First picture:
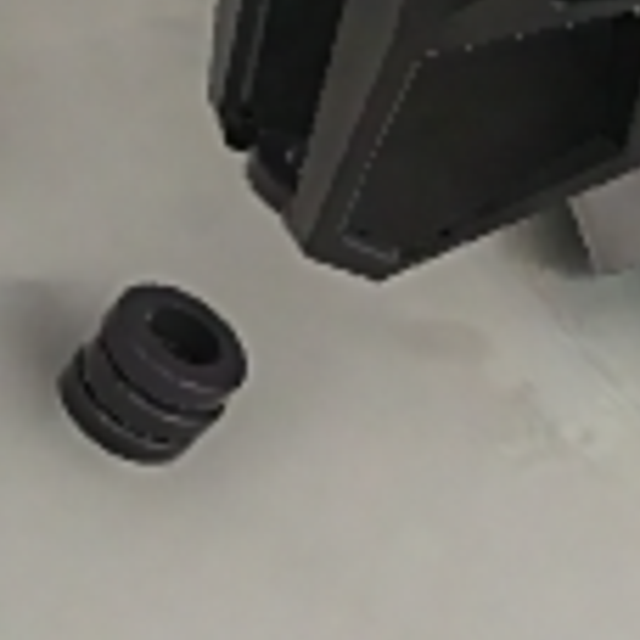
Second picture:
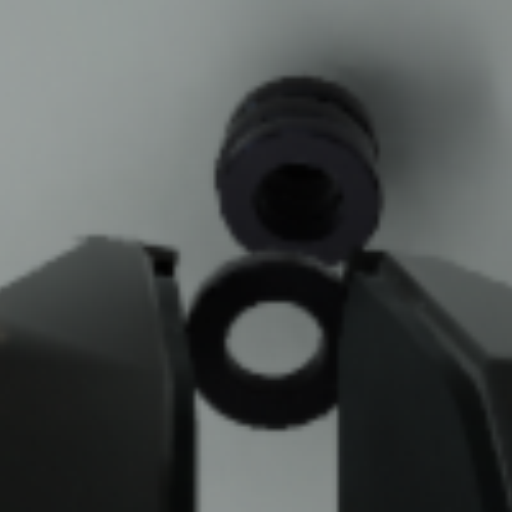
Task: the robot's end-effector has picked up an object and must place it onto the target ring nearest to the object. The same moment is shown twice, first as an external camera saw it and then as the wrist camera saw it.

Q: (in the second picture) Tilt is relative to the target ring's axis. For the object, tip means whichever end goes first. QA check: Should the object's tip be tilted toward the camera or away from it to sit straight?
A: The tip should be tilted 12° toward the camera.
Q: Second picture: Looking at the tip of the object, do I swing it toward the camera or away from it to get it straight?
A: Toward
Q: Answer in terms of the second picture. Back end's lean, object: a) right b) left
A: a
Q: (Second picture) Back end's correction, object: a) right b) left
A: b
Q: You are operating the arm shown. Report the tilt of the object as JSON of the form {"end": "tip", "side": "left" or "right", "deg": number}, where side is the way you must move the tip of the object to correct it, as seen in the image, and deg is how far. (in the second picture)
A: {"end": "tip", "side": "right", "deg": 6}
